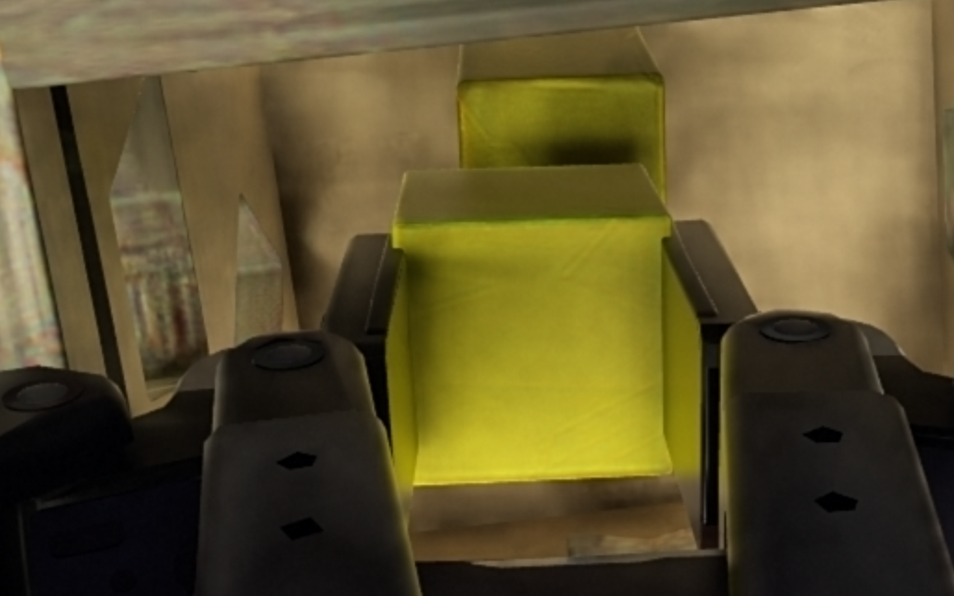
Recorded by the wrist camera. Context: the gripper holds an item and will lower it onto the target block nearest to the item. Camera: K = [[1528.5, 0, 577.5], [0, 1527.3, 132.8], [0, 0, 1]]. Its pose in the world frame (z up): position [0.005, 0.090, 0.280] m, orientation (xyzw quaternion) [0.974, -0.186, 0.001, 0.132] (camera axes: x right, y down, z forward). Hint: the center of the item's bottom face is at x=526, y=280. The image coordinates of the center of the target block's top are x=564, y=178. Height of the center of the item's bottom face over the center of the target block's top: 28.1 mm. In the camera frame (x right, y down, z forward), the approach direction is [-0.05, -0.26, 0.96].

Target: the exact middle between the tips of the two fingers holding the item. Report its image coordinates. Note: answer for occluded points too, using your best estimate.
x=531, y=306

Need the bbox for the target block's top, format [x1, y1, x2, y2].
[454, 74, 668, 279]

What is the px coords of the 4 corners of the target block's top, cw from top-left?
x=454, y=82, x=665, y=74, x=668, y=270, x=465, y=279

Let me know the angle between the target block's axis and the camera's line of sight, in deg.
17

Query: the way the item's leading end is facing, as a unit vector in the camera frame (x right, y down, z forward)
[-0.07, -0.18, 0.98]

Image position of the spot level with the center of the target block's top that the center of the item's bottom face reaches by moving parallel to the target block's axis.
x=522, y=211

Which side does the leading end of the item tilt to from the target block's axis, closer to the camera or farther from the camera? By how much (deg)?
4° farther

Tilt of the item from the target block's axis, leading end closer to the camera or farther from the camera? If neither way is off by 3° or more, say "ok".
Farther

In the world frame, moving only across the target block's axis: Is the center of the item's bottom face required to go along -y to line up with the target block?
No

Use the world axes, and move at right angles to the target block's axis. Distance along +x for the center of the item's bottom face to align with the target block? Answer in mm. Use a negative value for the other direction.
7.2

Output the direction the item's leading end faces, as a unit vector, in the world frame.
[-0.04, -0.07, -1.00]

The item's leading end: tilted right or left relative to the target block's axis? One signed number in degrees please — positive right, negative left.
-1

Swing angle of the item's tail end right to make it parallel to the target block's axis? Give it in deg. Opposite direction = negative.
-1

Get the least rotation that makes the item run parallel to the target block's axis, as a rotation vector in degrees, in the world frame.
[4, -2, 0]

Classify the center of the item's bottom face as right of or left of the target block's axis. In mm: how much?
6.2 mm left

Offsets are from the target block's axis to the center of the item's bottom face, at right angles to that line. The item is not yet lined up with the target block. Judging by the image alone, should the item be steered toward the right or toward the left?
Toward the right

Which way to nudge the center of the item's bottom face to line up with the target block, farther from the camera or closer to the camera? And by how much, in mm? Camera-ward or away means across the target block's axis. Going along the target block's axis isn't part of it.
4.2 mm closer

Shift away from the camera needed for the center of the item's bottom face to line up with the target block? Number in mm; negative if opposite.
-4.2

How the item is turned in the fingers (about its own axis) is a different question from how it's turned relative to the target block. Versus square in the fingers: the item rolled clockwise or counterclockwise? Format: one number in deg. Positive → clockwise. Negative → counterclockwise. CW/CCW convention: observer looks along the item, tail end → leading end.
0

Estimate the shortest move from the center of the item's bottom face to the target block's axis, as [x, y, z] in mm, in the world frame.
[7.2, 2.3, 0.0]
